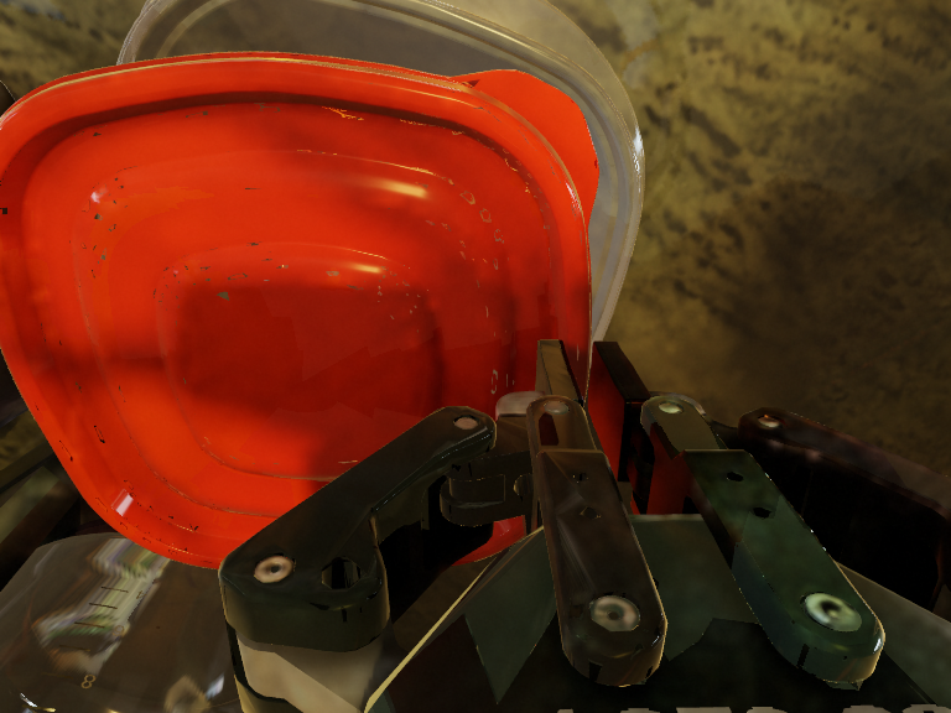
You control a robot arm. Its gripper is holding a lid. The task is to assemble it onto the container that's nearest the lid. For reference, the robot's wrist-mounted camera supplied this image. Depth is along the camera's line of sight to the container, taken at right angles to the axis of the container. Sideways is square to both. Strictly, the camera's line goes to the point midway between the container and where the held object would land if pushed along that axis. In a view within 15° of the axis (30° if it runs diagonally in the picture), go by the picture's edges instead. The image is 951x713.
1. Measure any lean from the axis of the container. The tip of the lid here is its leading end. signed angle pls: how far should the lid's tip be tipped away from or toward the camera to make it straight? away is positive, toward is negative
+5°

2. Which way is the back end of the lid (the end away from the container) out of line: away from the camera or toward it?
Away from the camera

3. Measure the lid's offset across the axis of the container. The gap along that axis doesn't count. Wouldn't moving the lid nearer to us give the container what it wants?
Yes

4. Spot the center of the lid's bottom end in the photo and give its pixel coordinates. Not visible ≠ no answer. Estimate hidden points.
(320, 356)

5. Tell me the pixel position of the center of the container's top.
(363, 277)

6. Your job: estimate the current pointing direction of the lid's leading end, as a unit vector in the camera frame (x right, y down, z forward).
[-0.02, -0.50, 0.86]

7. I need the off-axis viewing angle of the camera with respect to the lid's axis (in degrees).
33

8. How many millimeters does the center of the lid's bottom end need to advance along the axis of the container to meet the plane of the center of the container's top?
18.7 mm

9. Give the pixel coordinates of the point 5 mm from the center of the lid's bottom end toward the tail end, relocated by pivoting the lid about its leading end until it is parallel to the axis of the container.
(316, 364)

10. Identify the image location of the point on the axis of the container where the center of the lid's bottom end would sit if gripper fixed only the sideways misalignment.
(352, 297)

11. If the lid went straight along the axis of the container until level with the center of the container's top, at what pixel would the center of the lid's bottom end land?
(332, 331)
